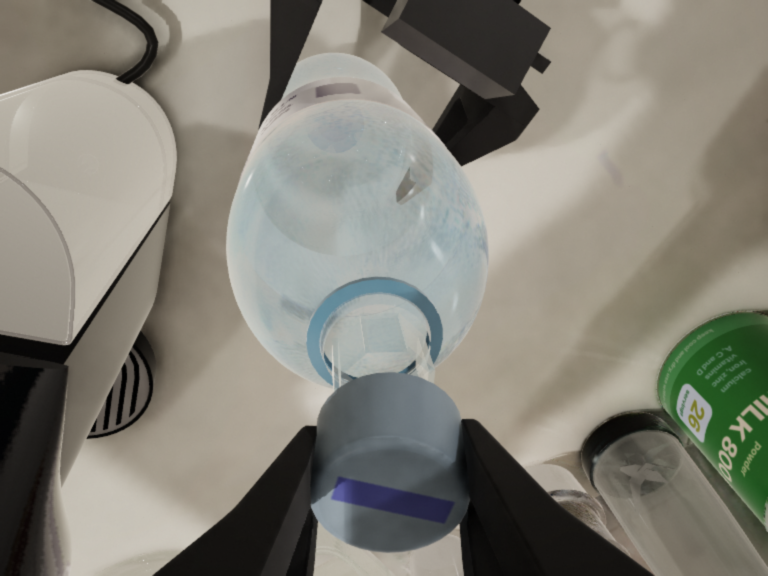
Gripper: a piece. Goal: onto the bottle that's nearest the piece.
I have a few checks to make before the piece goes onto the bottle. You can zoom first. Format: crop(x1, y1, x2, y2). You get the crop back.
crop(290, 300, 540, 550)
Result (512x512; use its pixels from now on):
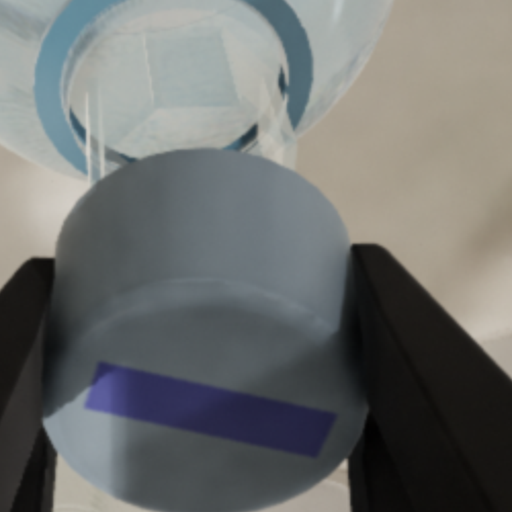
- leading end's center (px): [203, 269]
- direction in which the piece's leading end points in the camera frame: [0.01, -0.47, 0.88]
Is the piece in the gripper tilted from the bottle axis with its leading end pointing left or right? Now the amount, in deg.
right, 7 degrees
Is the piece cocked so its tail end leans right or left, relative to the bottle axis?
left
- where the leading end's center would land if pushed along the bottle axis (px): [190, 197]
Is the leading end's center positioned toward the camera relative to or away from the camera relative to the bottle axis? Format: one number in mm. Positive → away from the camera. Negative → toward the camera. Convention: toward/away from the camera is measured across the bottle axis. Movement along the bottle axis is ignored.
+2
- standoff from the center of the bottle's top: 11 mm
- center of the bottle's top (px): [193, 181]
